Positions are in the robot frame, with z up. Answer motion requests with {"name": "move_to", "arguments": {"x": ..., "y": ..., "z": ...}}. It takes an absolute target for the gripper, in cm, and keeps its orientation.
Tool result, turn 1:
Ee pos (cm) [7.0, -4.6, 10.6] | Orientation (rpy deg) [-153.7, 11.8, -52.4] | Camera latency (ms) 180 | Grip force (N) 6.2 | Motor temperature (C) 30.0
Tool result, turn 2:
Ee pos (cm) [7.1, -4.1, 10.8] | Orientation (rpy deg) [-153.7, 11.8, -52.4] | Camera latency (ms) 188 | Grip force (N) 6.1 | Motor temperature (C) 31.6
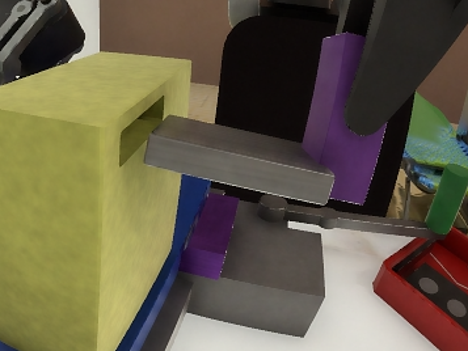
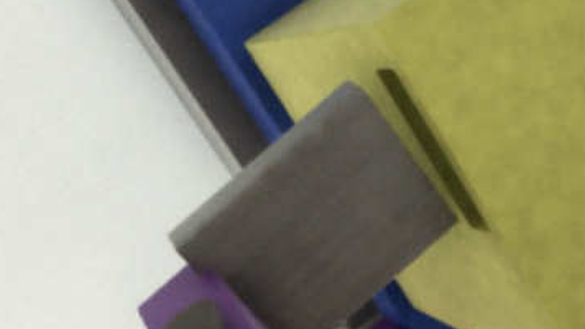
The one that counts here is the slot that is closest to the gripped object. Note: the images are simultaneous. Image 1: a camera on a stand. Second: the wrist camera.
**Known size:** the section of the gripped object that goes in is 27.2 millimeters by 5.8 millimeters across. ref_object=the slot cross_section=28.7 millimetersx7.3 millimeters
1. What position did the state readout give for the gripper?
[7.1, -4.1, 10.8]
